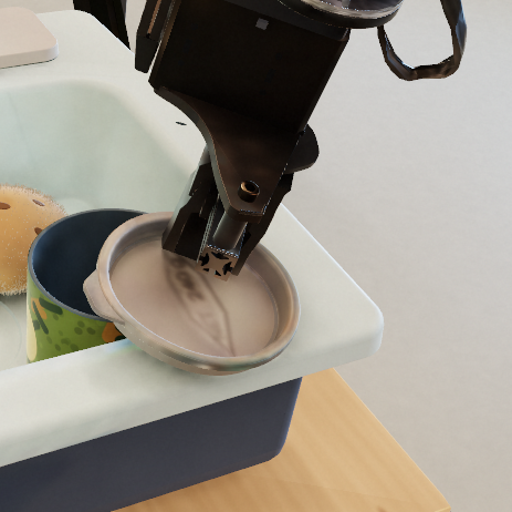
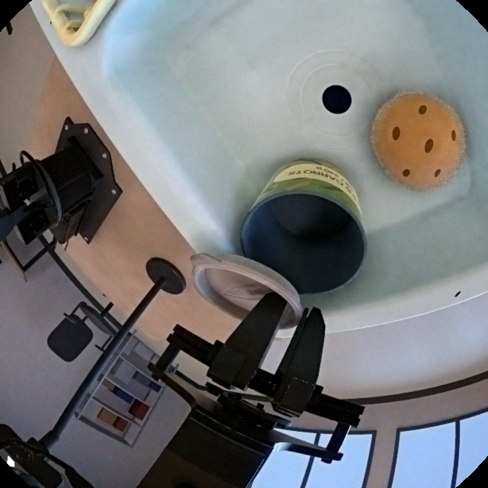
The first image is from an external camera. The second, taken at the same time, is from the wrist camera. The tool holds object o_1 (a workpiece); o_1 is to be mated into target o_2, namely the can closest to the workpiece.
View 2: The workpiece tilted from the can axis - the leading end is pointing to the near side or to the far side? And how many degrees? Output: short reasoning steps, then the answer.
If it were straight, the workpiece would be seen about 52° from end-on
It's seen about 64° from end-on
Its back end leans 64 - 52 = 12° to the far side, so its leading end points to the near side
So: 12 degrees to the near side
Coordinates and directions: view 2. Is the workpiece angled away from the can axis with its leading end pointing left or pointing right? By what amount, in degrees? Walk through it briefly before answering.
Leading end at (249, 288)
10 mm back along its center line: (242, 303)
If it were straight, that would be at (243, 302)
The difference has a component of 0.7 px left
At about 1.87 px/mm, that's 0.7 / 1.87 = 0.4 mm
Its back end leans asin(0.4 / 10) = 2° that way, so its leading end points right
So: 2 degrees right
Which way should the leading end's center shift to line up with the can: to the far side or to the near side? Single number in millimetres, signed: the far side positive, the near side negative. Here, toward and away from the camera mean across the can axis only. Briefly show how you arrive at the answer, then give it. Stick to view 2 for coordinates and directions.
View 2: leading end at (249, 288), can at (301, 251)
View 1: leading end at (191, 301), can at (119, 260)
Let g be the gap along the axis, d the offset away from view 2's camera, and s the offset to the right in view 2
s ≈ -19.4 mm
In view 2 it looks 26.1 mm out along the axis: 0.62 g + 0.77 d + 0.11 s = 26.1
In view 1 it looks -11.1 mm out along the axis: 0.79 g - 0.18 d + 0.59 s = -11.1
Solving: g = 7.4 mm, d = 30.7 mm
So: -30.7
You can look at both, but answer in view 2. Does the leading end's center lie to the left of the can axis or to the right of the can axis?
left
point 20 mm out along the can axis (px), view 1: (123, 213)
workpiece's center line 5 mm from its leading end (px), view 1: (196, 291)
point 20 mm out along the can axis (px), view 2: (295, 281)
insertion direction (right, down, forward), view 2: [0.33, -0.58, 0.74]
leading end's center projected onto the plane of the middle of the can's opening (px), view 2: (253, 279)
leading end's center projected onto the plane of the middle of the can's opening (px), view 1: (189, 319)
